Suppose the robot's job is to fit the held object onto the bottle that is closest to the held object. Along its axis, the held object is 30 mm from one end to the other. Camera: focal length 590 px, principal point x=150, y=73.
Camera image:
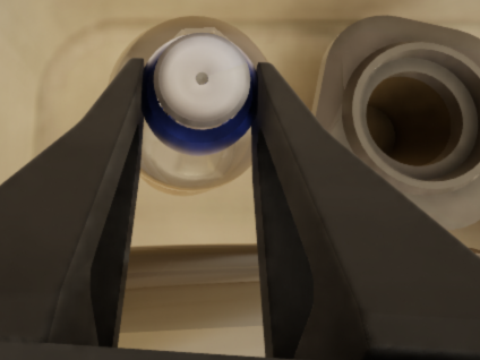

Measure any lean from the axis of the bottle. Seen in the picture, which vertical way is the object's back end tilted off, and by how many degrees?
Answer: Down, 1.7°
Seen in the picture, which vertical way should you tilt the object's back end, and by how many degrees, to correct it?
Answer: Up, 1.7°
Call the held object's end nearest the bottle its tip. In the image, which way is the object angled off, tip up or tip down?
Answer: Tip up
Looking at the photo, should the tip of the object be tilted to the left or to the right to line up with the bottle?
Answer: To the left.
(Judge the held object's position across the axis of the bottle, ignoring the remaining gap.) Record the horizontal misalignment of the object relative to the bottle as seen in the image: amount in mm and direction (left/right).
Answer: 1.2 mm left
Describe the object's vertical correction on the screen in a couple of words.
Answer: Move it up
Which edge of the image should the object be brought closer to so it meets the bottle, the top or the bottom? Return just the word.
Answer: top
